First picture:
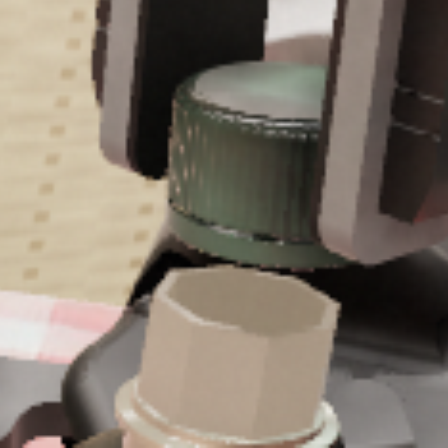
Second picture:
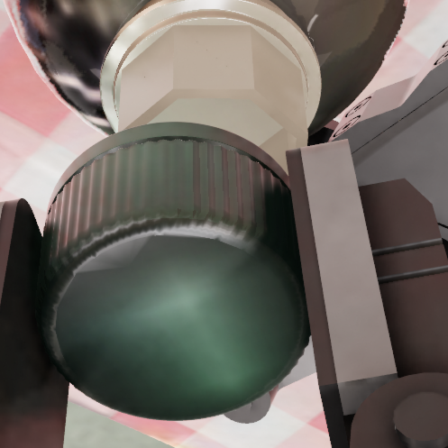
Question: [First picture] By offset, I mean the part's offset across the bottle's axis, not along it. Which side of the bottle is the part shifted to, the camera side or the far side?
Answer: The camera side, 3 mm.
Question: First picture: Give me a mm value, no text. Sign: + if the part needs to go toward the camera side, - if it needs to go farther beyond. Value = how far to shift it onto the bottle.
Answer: -3
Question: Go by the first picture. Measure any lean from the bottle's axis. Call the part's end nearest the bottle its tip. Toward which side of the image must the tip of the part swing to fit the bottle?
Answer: Left
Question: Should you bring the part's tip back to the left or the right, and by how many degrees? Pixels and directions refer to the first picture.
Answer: The left, 4°
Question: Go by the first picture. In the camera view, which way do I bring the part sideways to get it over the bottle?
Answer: To the left
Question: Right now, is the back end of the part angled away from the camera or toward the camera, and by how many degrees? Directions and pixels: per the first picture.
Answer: Toward the camera, 3 degrees
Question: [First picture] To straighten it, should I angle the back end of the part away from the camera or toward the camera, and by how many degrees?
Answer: Away from the camera, 3 degrees
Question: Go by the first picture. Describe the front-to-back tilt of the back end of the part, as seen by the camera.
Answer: Leaning toward the camera
